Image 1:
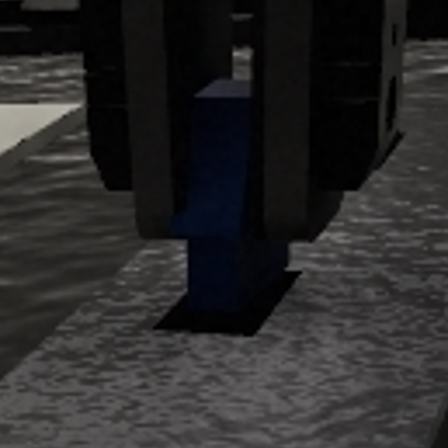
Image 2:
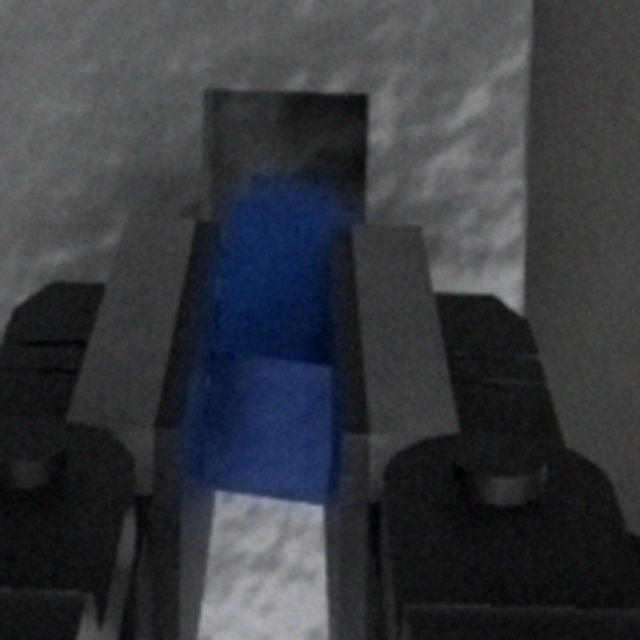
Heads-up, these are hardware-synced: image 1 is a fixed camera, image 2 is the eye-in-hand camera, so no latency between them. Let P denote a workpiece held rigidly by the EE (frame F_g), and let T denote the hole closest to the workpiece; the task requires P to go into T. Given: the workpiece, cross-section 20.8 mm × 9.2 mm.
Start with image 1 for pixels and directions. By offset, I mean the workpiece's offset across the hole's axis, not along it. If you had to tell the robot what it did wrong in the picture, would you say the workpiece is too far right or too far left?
I'd say it's too far right.
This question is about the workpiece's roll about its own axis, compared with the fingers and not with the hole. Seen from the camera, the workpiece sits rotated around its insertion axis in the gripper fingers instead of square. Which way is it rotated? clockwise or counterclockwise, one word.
clockwise
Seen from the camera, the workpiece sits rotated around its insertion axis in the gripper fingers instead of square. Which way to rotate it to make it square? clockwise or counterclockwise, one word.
counterclockwise
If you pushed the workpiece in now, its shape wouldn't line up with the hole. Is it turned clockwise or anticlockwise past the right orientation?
It's turned clockwise past it.
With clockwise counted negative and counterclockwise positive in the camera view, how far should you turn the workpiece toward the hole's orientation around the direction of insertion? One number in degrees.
+7°
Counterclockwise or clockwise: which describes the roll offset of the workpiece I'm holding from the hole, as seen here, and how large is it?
Clockwise, 7°.
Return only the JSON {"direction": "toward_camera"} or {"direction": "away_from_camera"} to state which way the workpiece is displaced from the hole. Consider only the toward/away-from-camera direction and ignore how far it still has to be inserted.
{"direction": "away_from_camera"}
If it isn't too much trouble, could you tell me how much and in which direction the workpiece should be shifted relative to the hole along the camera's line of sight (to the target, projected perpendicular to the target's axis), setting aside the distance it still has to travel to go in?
3 mm toward the camera
